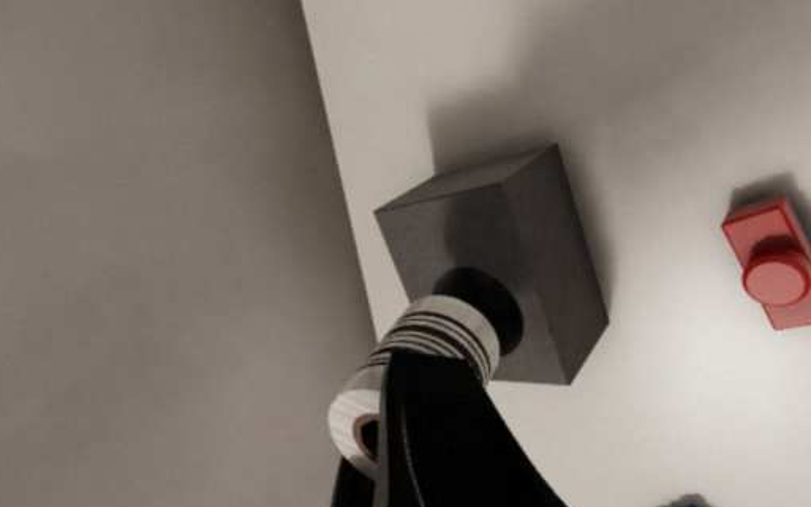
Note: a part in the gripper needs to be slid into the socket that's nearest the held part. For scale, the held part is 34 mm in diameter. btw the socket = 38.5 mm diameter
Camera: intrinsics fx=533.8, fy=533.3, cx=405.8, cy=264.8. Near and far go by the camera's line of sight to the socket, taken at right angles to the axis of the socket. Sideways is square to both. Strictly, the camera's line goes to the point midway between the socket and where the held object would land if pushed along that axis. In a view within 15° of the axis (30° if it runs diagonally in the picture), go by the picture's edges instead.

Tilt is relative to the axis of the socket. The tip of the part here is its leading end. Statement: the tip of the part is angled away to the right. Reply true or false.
false

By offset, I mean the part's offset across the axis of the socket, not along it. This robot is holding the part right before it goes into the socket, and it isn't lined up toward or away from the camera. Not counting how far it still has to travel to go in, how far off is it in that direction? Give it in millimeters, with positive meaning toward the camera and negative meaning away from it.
+9.8 mm

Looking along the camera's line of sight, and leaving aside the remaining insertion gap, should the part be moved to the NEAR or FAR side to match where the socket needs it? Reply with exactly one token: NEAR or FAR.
FAR

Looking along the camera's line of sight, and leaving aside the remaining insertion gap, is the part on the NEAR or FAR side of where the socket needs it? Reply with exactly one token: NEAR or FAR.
NEAR

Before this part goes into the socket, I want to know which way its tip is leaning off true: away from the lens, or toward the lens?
Away from the lens

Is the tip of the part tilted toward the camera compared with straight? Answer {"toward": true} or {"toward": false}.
{"toward": false}

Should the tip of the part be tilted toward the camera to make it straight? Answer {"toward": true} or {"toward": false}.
{"toward": true}
